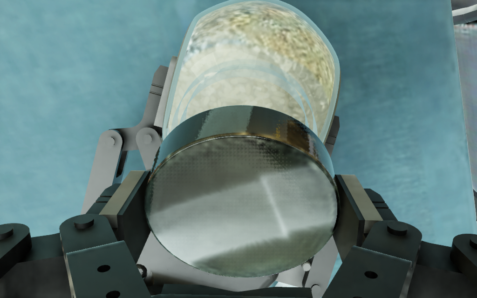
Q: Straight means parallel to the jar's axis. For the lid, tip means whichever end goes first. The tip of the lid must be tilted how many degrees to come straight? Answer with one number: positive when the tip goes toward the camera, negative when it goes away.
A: -11°
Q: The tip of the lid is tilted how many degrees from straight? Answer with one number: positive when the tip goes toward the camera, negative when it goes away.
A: +11°
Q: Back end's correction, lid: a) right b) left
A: b
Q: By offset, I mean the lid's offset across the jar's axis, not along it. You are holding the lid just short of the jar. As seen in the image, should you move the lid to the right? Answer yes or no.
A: No
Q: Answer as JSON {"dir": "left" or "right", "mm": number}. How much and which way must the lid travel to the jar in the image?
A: {"dir": "left", "mm": 1.0}
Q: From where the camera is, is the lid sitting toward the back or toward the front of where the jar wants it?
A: back
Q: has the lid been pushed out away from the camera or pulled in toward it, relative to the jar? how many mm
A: pushed out away from the camera, 5.6 mm
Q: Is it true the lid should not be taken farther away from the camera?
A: Yes
